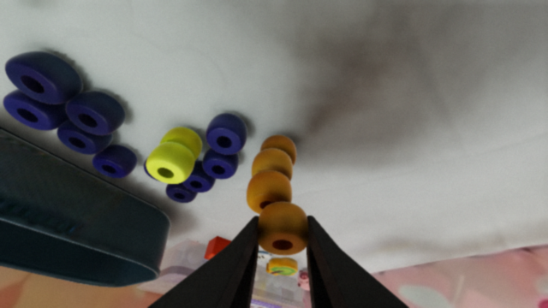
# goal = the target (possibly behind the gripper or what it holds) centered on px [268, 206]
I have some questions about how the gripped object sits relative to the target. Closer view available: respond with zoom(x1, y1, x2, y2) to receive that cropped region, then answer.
zoom(210, 150, 340, 280)
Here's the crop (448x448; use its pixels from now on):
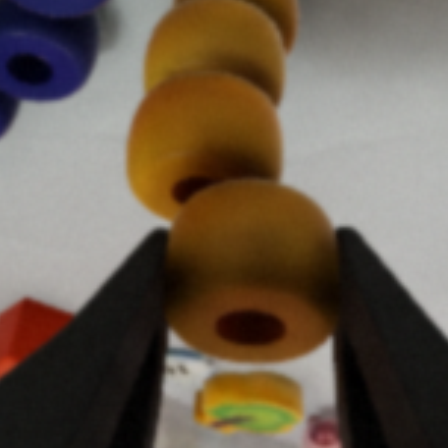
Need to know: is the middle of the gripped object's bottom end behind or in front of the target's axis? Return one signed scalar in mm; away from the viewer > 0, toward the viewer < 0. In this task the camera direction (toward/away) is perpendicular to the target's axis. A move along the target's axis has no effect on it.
1.5
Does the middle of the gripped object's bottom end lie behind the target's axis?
Yes
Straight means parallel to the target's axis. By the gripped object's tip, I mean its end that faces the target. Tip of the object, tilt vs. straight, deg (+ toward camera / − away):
-5°
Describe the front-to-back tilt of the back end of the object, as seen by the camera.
Leaning toward the camera
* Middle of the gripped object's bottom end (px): (252, 221)
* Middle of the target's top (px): (202, 194)
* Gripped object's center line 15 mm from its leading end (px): (250, 306)
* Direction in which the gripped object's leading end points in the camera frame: [0.06, -0.62, 0.79]
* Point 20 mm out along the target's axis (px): (192, 311)
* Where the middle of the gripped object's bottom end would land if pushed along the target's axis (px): (253, 201)
